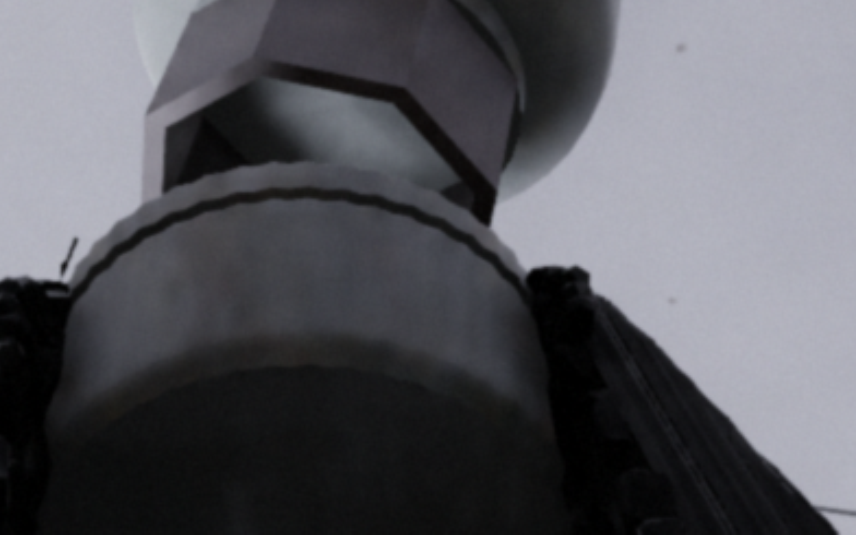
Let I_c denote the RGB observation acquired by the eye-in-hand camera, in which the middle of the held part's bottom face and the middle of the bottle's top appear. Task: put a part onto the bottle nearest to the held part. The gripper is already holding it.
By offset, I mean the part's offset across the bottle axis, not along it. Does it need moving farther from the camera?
No.

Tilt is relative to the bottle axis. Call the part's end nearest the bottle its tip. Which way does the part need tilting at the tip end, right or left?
Right

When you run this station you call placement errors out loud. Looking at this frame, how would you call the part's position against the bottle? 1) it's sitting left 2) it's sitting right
2

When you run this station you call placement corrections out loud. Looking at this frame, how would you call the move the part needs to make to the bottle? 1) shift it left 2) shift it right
1

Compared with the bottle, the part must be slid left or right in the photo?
Left

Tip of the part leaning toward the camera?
No

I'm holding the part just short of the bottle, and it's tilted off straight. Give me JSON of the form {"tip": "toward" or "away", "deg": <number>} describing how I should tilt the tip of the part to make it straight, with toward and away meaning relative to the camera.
{"tip": "toward", "deg": 9}
